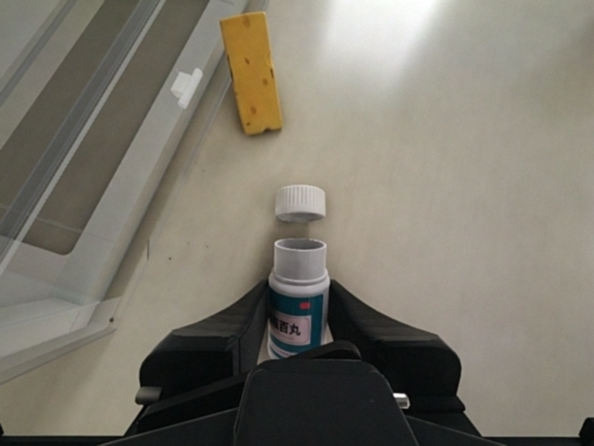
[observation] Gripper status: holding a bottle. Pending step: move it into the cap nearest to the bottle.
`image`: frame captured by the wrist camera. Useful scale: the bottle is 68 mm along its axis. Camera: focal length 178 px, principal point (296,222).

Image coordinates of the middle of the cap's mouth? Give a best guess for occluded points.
(300,217)
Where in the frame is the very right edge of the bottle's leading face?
(326,244)
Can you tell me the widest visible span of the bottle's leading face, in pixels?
52 px
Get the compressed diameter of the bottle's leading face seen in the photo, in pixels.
12 px
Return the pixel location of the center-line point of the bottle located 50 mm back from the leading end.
(297,321)
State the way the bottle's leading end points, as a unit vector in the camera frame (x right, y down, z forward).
[0.03, -0.99, -0.12]
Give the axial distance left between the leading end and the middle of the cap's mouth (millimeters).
19.6 mm
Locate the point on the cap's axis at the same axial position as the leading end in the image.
(299,245)
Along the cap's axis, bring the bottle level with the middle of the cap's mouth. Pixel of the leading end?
(300,211)
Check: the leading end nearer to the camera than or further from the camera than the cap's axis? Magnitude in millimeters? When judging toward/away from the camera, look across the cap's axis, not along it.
Hard to tell from this view: probably between 29.0 mm nearer and 14.0 mm nearer. I'd look again from closer, or from another side.
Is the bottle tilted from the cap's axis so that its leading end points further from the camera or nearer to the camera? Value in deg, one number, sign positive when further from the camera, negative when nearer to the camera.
-16
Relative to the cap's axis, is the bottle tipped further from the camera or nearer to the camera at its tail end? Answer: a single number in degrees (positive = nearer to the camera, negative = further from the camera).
-16
